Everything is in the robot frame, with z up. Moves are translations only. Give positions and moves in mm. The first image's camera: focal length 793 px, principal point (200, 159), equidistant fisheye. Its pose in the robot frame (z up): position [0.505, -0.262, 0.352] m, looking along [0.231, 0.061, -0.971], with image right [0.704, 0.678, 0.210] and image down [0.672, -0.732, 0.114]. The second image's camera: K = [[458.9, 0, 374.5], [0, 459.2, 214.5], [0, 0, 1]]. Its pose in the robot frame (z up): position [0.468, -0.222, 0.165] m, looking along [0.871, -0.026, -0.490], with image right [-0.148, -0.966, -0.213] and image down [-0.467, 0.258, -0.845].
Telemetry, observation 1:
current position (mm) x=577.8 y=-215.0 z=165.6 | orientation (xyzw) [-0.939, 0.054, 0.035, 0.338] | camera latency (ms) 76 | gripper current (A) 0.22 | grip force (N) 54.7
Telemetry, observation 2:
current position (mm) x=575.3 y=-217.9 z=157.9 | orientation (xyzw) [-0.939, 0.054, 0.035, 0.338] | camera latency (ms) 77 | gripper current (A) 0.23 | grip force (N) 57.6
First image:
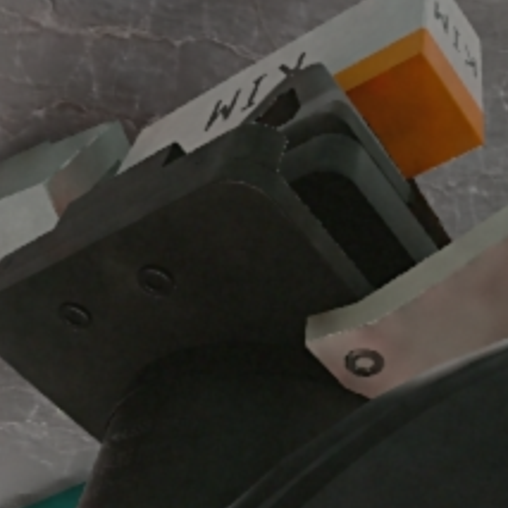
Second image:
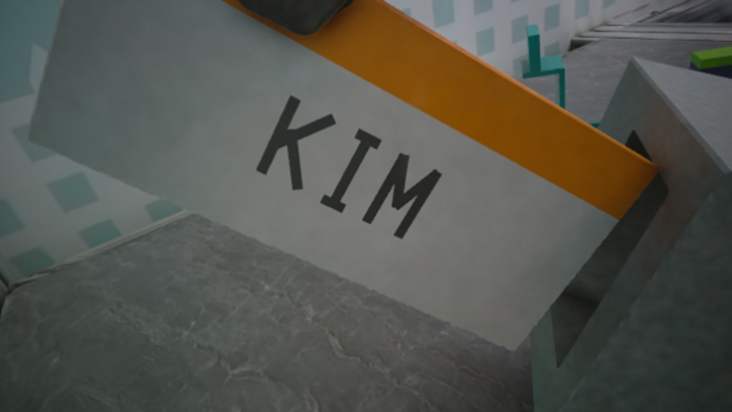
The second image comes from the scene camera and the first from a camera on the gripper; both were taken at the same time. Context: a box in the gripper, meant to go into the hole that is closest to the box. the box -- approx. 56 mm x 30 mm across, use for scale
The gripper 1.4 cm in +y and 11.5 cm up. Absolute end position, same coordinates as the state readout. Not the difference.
x=575.3 y=-203.9 z=272.9
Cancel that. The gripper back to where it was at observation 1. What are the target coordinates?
x=577.8 y=-215.0 z=165.6
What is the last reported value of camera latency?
77 ms
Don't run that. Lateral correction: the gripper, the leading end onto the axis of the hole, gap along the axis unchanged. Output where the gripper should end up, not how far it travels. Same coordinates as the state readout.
x=578.9 y=-218.3 z=155.4
